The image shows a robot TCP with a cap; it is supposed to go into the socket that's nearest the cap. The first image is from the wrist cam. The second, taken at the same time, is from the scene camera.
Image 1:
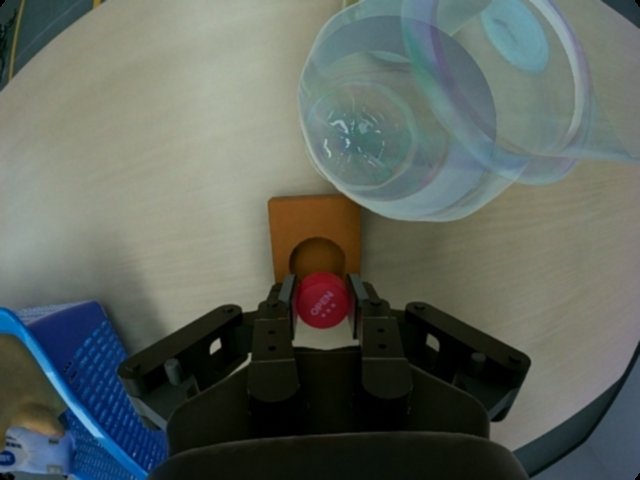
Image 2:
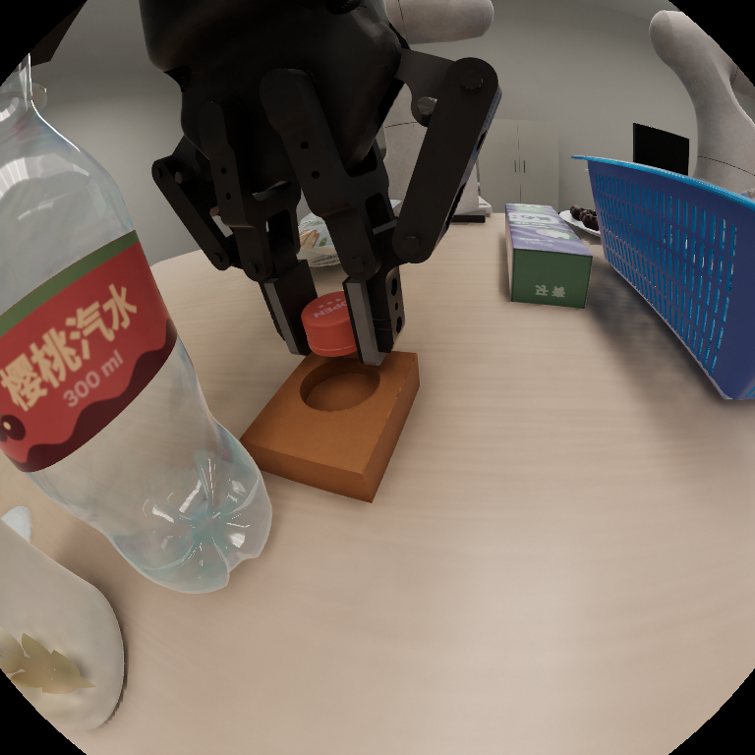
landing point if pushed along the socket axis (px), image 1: [321, 284]
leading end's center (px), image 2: [341, 335]
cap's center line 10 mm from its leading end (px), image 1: [322, 303]
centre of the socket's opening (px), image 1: [317, 264]
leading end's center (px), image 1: [322, 295]
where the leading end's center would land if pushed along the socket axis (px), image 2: [348, 363]
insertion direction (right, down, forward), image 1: [-0.02, -0.28, 0.96]
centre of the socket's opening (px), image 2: [339, 382]
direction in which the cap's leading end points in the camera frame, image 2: [0.15, 0.74, 0.65]
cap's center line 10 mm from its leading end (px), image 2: [336, 316]
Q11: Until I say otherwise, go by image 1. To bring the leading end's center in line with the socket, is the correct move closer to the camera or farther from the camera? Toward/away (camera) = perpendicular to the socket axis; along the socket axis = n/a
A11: closer
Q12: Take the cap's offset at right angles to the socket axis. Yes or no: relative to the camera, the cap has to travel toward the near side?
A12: Yes
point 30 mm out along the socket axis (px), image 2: [322, 320]
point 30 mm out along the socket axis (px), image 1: [318, 286]
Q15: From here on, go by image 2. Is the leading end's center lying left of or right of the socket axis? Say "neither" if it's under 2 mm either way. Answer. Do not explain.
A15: right
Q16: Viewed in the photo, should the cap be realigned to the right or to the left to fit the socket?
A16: Left
